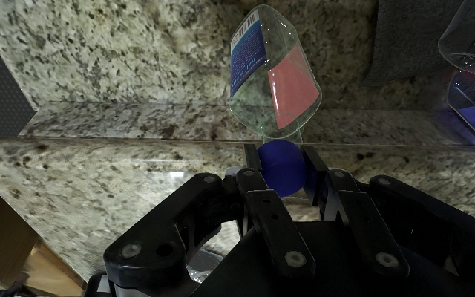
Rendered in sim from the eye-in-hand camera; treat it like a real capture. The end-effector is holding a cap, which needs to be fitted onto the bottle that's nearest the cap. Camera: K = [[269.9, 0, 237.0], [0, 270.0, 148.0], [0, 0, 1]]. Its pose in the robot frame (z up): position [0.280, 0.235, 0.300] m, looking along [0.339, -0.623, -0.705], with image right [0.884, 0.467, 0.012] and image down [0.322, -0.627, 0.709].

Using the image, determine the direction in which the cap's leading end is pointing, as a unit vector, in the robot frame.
[0.07, -0.16, -0.98]
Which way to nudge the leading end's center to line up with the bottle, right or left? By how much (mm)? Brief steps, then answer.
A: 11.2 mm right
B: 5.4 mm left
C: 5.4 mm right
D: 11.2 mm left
Leading end at (277, 160), bottle at (283, 144)
Gap along the axis ≈ 12.9 mm
Pushed straight on, it lands at (274, 145)
Its miss has a component of 8.3 px left
Scale that way ≈ 1.53 px/mm
Offset = 8.3 / 1.53 = 5.4 mm
=> C
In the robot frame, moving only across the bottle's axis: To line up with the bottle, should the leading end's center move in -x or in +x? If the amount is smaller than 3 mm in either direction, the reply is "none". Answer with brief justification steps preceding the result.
Move right ≈ 5.5 mm, along [0.76, 0.65, 0.00]
Move away from the camera ≈ 0.3 mm, along [0.65, -0.76, 0.00]
x: 5.5 × 0.76 + 0.3 × 0.65 = 4.4 mm
=> +x
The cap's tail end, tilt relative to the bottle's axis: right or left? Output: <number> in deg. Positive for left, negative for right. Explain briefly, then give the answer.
Leading end at (277, 160)
20 mm back along its center line: (282, 181)
If it were straight, that would be at (281, 185)
The difference has a component of 1.8 px right
At about 1.76 px/mm, that's 1.8 / 1.76 = 1.0 mm
Its tail end leans asin(1.0 / 20) = 3° that way, so its leading end points left
=> -3
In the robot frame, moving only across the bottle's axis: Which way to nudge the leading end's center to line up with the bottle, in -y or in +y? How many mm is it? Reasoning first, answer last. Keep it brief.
Move right ≈ 5.5 mm, along [0.76, 0.65, 0.00]
Move away from the camera ≈ 0.3 mm, along [0.65, -0.76, 0.00]
y: 5.5 × 0.65 + 0.3 × -0.76 = 3.3 mm
=> +y, 3.3 mm
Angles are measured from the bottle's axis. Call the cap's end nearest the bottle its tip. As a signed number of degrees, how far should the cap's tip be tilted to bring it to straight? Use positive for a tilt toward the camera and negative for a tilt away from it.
+10°
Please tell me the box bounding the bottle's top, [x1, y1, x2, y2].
[263, 130, 302, 157]
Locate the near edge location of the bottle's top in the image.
(280, 130)
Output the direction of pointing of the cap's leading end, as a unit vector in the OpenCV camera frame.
[-0.02, -0.57, 0.82]
